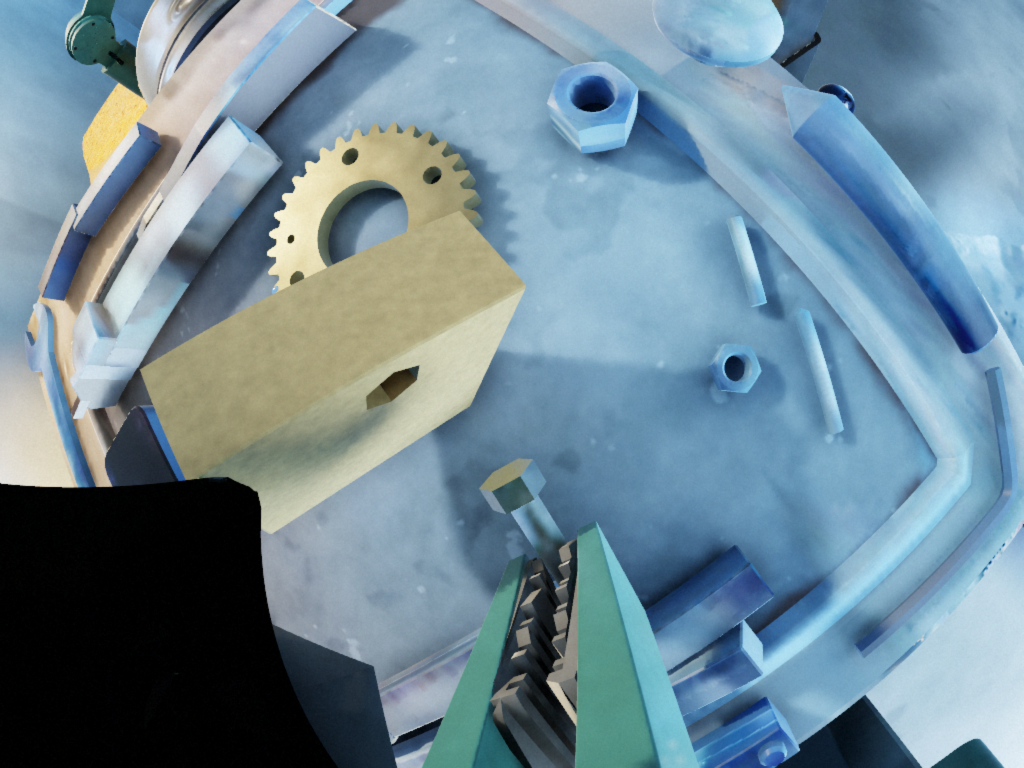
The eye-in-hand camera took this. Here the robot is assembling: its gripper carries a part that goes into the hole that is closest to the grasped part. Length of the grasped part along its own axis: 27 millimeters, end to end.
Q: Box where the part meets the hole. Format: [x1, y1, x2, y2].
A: [250, 230, 640, 620]
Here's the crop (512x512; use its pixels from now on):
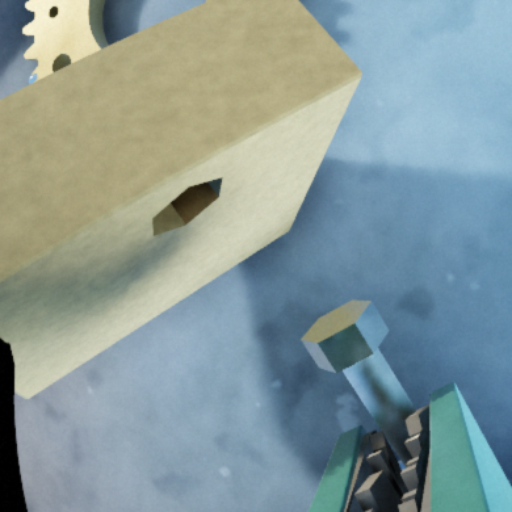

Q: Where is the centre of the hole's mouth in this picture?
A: (187,207)

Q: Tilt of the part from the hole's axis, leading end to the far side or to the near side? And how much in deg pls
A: 21 degrees to the near side

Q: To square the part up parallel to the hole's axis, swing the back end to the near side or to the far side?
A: Near side

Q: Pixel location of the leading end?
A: (335,320)

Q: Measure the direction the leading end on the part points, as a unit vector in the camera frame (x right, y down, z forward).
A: [-0.50, -0.85, -0.15]

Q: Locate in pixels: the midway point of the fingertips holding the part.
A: (431,474)

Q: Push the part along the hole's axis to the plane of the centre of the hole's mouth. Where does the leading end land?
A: (227,177)

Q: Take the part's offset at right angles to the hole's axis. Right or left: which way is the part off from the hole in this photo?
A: It's off to the right.

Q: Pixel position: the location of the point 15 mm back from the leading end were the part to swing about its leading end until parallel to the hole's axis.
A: (403,406)

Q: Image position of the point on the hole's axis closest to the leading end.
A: (293,352)
